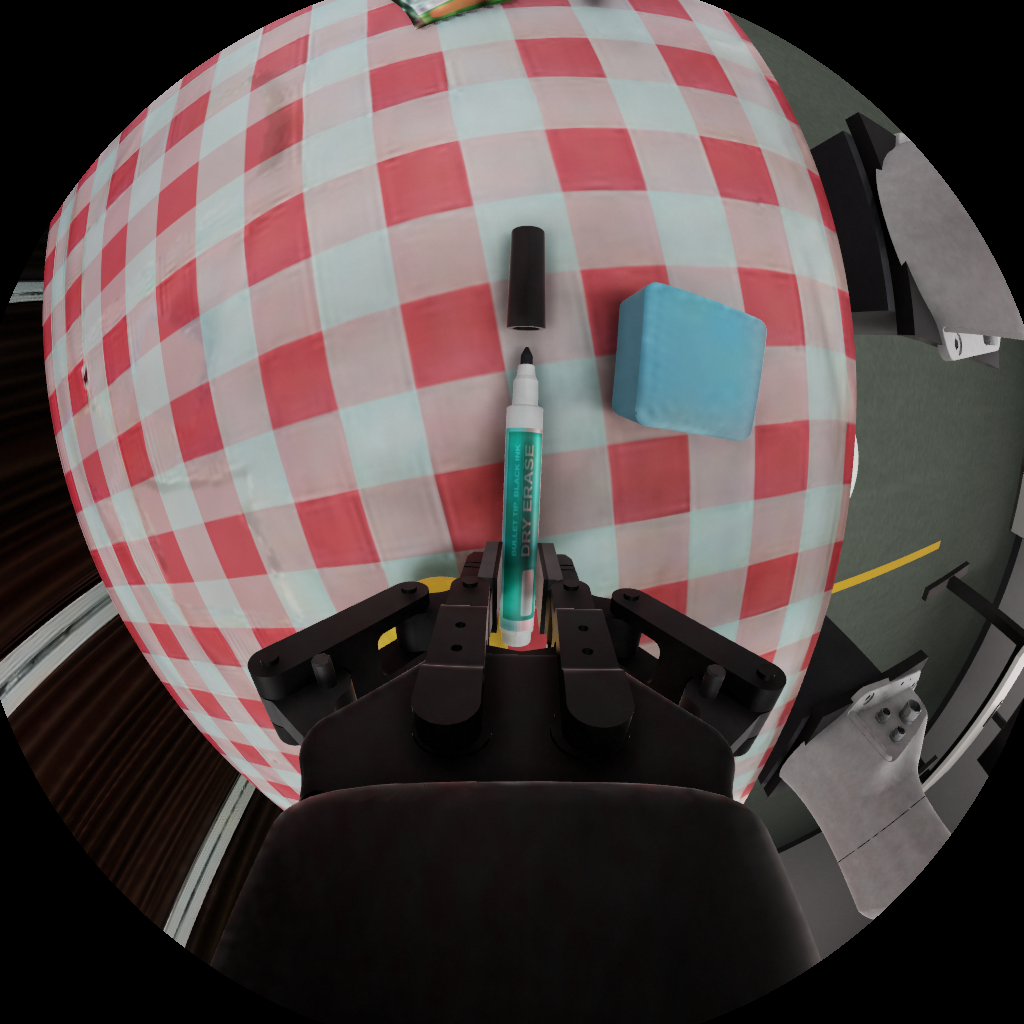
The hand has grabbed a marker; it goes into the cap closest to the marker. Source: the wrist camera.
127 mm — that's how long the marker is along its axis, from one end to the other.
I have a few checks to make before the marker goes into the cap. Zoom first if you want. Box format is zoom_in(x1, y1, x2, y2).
zoom_in(480, 300, 600, 420)
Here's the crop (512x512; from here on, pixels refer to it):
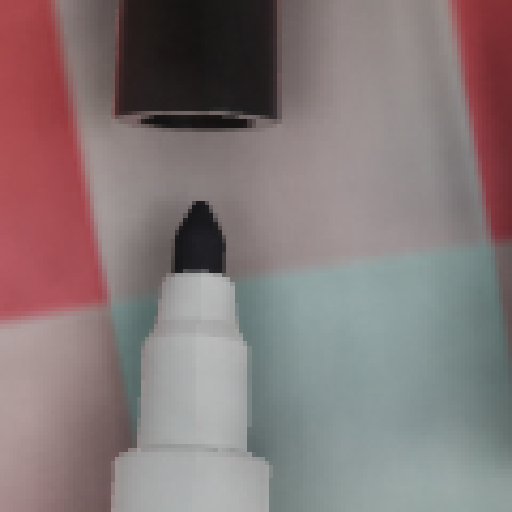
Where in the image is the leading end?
(200, 201)
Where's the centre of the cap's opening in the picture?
(196, 121)
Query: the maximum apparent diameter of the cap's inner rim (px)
113
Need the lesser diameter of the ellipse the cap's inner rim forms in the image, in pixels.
14
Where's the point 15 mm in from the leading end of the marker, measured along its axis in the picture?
(196, 346)
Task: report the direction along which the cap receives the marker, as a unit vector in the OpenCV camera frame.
[0.02, -0.94, -0.35]
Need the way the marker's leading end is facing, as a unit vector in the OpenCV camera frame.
[0.04, -0.99, -0.11]
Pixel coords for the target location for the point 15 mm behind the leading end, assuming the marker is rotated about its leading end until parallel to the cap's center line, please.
(197, 350)
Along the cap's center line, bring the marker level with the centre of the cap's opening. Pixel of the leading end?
(202, 125)
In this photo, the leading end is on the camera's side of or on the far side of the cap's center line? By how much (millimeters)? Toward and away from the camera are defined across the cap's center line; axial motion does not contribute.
Can't tell exactly from this view: probably between 5 mm to the camera's side and 10 mm to the far side. I'd look again from closer, or from another side.
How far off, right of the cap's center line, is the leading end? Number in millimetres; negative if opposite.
+1
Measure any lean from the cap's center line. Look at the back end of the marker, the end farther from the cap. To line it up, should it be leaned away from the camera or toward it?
Away
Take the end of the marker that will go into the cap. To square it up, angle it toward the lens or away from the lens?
Toward the lens
